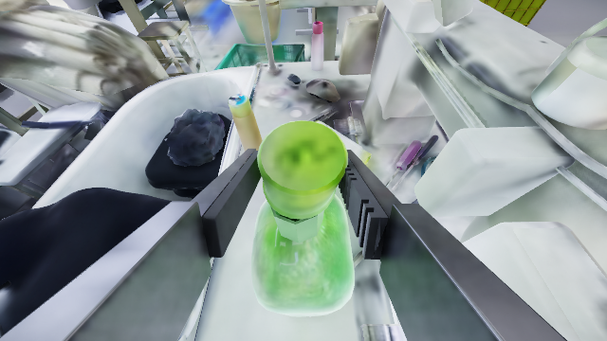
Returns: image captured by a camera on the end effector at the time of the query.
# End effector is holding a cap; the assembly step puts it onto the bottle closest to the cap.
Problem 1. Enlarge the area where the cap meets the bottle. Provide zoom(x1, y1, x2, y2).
zoom(240, 120, 380, 260)
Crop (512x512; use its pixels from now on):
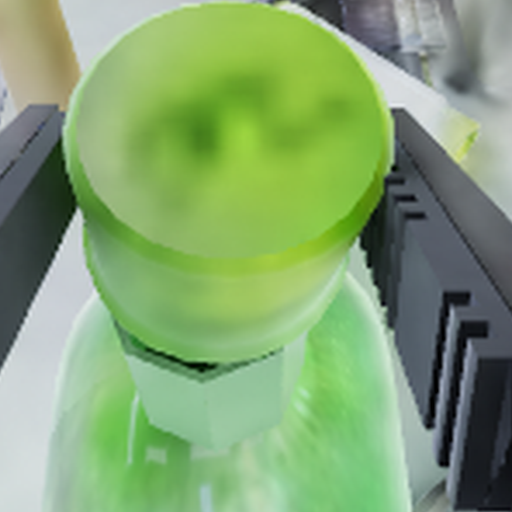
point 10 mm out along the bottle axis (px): [200, 244]
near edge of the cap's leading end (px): [232, 366]
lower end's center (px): [217, 233]
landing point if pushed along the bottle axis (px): [219, 262]
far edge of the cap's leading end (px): [204, 121]
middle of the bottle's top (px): [205, 281]
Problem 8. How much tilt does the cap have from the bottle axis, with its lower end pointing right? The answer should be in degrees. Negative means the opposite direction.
-1
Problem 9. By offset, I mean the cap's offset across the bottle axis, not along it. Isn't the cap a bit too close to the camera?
No
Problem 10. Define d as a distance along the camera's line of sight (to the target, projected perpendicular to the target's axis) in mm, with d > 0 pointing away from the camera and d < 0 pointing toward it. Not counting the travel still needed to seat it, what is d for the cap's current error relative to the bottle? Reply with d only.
2.8
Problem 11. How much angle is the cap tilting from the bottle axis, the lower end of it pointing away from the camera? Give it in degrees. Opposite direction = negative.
9
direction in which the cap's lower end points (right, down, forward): [-0.01, 0.46, 0.89]
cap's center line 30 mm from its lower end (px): [213, 119]
